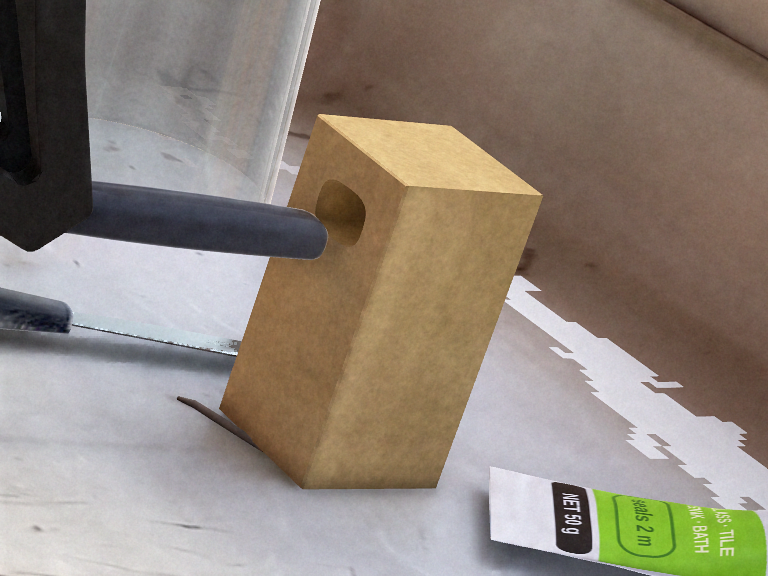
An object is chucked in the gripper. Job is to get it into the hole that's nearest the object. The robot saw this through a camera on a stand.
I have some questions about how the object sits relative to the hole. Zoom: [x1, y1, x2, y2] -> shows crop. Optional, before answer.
[100, 70, 480, 450]
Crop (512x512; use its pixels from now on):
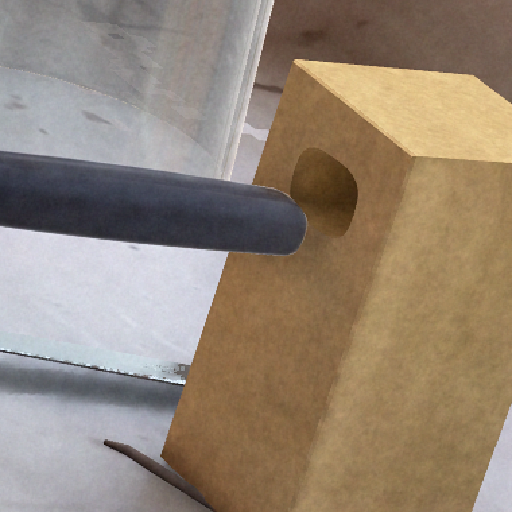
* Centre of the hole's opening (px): [323, 192]
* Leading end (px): [298, 224]
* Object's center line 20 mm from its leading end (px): [174, 210]
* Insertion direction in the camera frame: [0.78, 0.04, 0.62]
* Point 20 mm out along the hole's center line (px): [212, 185]
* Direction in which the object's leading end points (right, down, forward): [0.87, 0.09, 0.48]
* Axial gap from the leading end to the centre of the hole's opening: 4 mm
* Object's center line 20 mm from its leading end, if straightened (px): [186, 217]
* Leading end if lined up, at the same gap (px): [301, 191]
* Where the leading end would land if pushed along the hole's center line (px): [320, 225]

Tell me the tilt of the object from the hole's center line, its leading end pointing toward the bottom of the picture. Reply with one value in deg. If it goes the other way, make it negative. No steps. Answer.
3

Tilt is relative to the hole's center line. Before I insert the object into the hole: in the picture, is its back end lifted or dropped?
Lifted

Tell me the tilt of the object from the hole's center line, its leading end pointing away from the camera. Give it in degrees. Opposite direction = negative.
-10
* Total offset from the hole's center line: 5 mm
